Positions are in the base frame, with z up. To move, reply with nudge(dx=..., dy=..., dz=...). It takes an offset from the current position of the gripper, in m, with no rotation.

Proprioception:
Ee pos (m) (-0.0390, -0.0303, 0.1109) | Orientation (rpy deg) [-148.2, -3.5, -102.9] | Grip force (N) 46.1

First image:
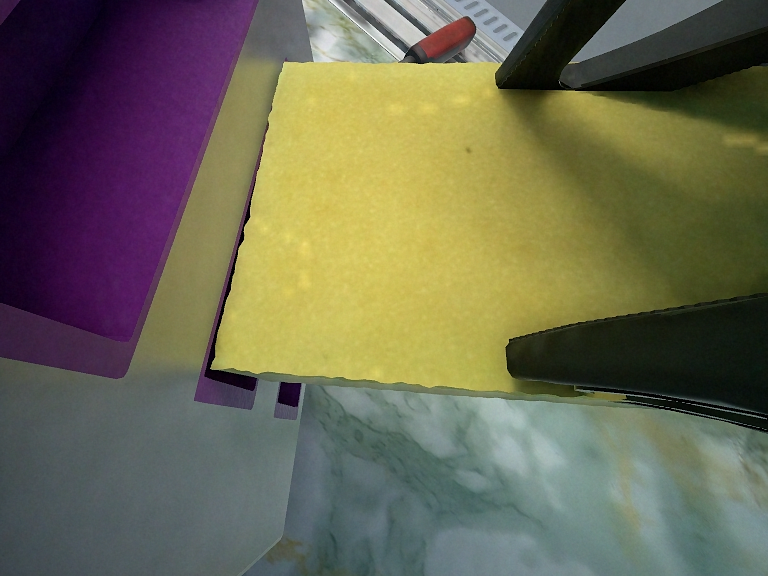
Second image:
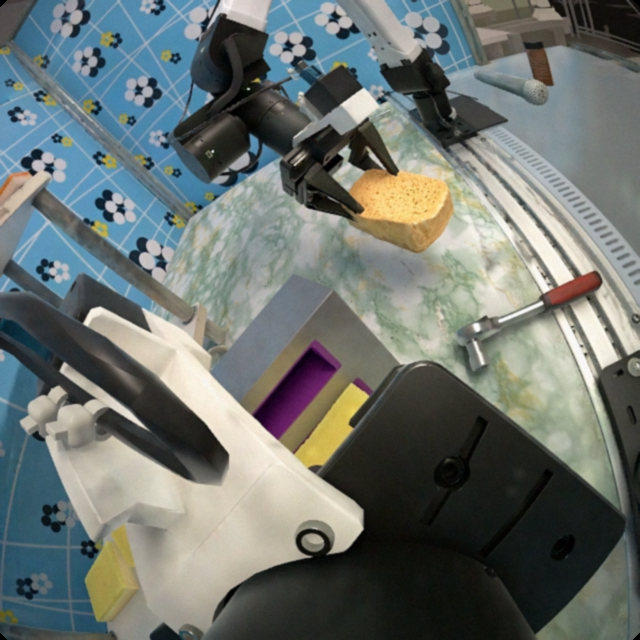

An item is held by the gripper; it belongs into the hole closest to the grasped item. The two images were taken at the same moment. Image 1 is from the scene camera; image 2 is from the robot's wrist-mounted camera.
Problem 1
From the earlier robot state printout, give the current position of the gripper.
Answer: (-0.0390, -0.0303, 0.1109)
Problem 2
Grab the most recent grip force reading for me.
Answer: 46.1 N
